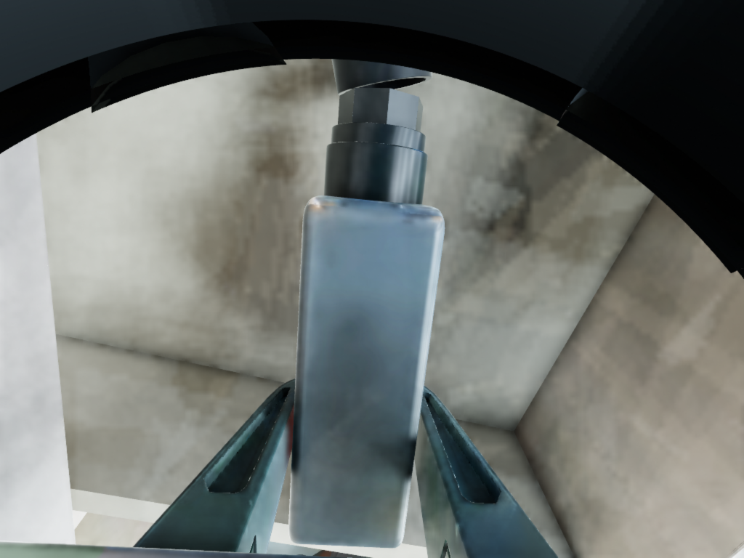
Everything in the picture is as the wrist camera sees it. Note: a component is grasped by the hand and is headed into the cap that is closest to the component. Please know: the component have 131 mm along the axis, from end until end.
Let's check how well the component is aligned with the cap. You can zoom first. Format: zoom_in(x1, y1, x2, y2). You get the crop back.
zoom_in(220, 0, 580, 360)
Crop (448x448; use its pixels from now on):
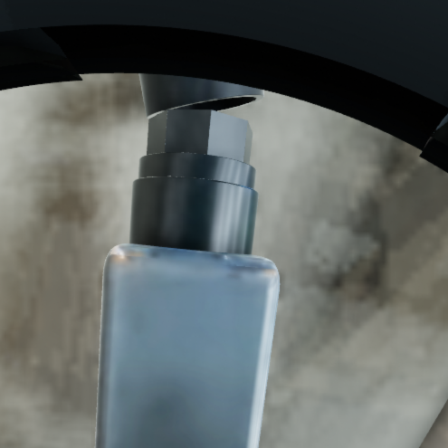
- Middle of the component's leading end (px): (201, 126)
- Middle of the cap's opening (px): (204, 108)
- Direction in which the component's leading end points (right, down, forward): [0.09, -0.97, -0.22]
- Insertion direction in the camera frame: [-0.15, -0.91, -0.39]
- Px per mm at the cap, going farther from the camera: 0.4
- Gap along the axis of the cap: 5 mm
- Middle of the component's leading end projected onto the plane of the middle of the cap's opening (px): (198, 104)

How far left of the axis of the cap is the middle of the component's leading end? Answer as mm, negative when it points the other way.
+1

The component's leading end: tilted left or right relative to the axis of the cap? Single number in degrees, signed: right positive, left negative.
+13.4

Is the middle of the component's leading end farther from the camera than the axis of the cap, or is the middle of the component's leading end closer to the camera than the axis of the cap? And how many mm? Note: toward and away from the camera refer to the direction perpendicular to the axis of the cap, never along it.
Unclear from this view: somewhere between 13 mm closer and 2 mm closer. A closer look or another angle would help.

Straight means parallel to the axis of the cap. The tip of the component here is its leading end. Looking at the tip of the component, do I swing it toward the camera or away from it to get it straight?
Toward

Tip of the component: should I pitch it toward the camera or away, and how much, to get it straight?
Toward, 11.7°
